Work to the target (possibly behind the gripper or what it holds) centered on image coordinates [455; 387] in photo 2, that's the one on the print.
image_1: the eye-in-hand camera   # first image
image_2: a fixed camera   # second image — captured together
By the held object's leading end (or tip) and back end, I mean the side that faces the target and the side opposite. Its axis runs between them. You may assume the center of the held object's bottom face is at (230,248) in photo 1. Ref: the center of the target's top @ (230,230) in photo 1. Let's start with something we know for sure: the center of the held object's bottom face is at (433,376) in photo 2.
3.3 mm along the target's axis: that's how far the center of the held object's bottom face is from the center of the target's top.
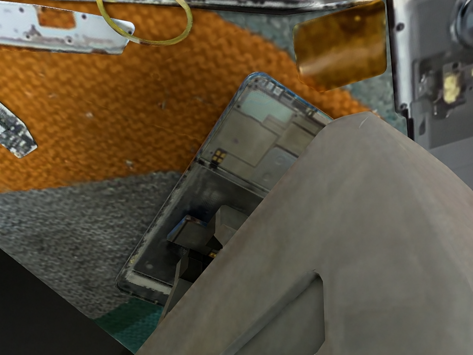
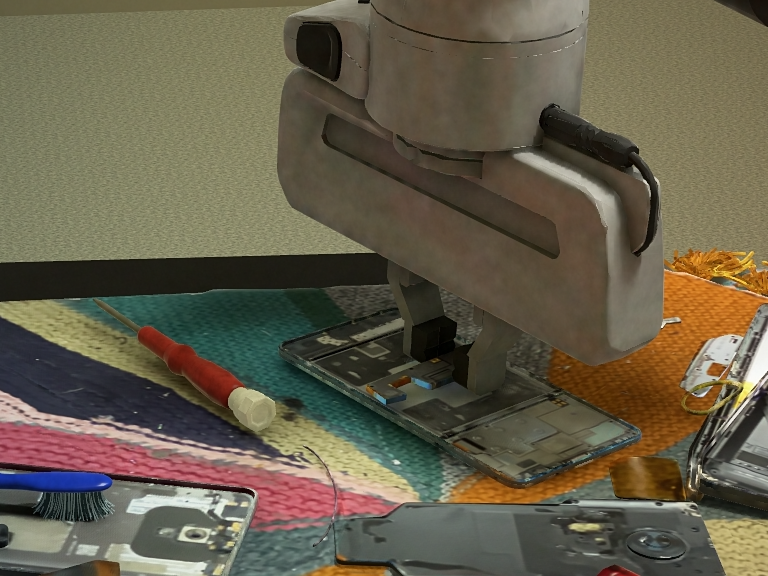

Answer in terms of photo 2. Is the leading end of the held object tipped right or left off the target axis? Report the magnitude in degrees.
1.0° right
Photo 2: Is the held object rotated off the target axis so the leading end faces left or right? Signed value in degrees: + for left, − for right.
-1.0
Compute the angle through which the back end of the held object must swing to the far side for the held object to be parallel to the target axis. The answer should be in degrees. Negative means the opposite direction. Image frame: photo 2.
1.2
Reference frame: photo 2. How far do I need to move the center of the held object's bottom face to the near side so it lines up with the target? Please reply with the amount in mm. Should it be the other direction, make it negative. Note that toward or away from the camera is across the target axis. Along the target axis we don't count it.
2.5
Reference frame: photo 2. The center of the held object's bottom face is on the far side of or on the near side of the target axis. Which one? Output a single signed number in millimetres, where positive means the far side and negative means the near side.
2.5
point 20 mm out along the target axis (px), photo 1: (231,257)
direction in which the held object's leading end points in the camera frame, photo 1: [-0.05, -0.54, 0.84]
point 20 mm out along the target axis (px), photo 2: (459,345)
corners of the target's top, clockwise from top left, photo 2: (271,344), (401,302), (649,433), (517,485)
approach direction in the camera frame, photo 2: [-0.06, 0.91, 0.42]
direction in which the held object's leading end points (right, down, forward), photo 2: [-0.04, 0.90, 0.44]
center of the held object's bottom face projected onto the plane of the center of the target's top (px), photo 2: (432,383)
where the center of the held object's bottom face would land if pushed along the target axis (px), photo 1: (229,244)
